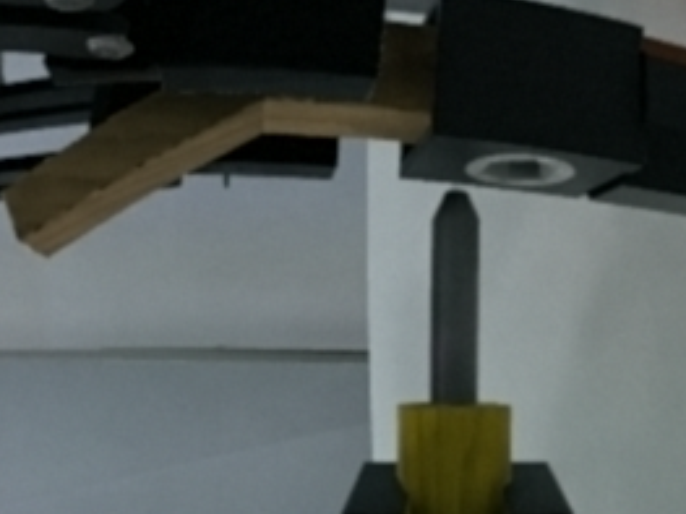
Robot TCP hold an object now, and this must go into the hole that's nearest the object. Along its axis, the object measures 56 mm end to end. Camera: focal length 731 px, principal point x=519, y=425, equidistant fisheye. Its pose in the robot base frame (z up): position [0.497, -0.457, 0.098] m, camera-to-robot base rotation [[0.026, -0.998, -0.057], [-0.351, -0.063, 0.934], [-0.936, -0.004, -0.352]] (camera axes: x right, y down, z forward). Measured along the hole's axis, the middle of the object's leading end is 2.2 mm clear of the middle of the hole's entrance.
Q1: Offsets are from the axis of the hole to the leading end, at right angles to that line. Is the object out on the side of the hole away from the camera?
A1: Yes
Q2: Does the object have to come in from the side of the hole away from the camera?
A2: Yes
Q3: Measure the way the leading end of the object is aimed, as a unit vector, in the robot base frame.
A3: [1.00, -0.01, 0.02]
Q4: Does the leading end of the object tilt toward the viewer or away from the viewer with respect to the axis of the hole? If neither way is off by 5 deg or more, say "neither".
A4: neither
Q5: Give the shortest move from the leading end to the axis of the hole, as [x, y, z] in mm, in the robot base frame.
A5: [0.0, -5.3, -6.9]
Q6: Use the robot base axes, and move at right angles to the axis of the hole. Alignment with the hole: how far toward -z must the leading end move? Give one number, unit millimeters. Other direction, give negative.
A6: 6.9
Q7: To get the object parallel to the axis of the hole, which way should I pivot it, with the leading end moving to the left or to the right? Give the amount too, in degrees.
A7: right, 1.0 deg
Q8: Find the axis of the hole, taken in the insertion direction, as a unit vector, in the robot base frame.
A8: [1.00, 0.00, 0.00]
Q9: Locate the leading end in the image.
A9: x=456, y=190
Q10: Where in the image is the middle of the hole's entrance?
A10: x=520, y=170
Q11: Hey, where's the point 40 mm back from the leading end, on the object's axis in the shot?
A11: x=453, y=493
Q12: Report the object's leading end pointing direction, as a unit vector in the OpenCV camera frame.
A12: [0.01, -1.00, -0.08]
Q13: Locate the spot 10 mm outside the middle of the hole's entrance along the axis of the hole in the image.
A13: x=517, y=246
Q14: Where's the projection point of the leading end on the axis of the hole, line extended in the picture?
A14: x=519, y=186
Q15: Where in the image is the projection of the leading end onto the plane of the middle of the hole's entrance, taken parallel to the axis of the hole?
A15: x=456, y=175
